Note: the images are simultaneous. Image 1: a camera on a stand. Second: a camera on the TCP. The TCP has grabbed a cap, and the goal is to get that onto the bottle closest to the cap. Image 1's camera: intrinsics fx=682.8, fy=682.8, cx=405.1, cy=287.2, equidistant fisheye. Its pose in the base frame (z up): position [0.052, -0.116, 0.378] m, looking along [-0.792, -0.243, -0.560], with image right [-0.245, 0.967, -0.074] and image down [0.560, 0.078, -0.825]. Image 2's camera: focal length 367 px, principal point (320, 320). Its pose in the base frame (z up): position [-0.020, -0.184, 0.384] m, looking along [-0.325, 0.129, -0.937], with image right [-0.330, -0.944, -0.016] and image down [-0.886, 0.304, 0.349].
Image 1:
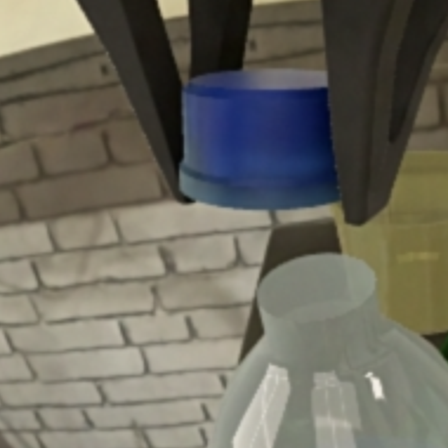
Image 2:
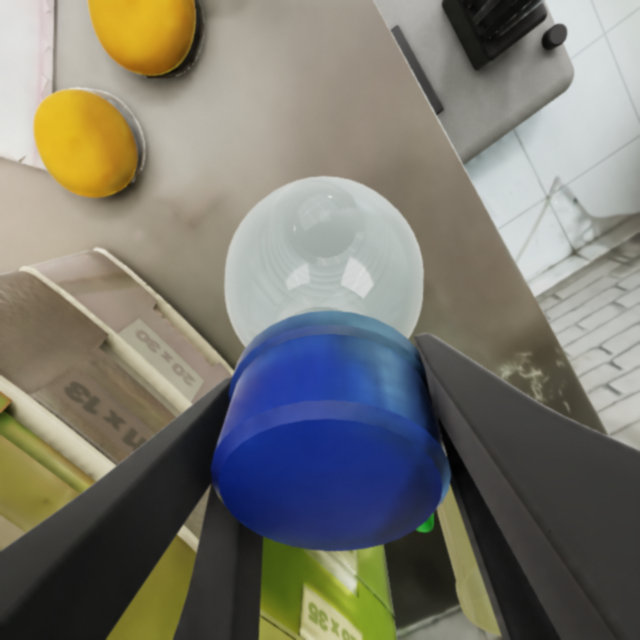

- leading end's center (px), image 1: (272, 181)
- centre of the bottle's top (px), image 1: (315, 285)
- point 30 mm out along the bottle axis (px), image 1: (294, 156)
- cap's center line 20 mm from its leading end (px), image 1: (272, 78)
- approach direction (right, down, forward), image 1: [0.07, 0.82, 0.56]
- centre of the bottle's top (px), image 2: (321, 354)
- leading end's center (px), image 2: (330, 393)
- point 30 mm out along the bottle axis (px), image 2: (320, 428)
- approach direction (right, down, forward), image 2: [0.02, -0.35, 0.94]
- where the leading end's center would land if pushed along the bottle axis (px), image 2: (329, 336)
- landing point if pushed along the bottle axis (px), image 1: (294, 295)

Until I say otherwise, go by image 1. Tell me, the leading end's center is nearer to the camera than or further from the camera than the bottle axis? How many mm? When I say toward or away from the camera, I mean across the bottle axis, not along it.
nearer, 2 mm

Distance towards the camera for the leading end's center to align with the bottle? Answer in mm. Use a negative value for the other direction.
-2

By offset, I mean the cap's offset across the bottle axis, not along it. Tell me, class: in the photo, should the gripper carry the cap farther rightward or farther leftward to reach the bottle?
It should carry it farther rightward.

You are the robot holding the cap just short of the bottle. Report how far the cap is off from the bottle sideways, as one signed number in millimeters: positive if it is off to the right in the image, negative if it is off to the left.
-5 mm

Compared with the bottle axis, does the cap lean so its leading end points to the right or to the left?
left

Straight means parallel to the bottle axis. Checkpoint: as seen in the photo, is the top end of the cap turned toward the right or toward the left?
right

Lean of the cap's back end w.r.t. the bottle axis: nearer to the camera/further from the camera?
further

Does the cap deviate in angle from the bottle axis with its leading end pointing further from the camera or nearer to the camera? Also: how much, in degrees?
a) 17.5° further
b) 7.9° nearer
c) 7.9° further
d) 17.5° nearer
b

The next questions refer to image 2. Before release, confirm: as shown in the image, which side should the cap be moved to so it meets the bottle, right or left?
Left

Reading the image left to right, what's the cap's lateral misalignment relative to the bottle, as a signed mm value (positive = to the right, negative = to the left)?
+2 mm

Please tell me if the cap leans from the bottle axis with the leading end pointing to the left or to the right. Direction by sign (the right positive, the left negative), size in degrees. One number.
0.9
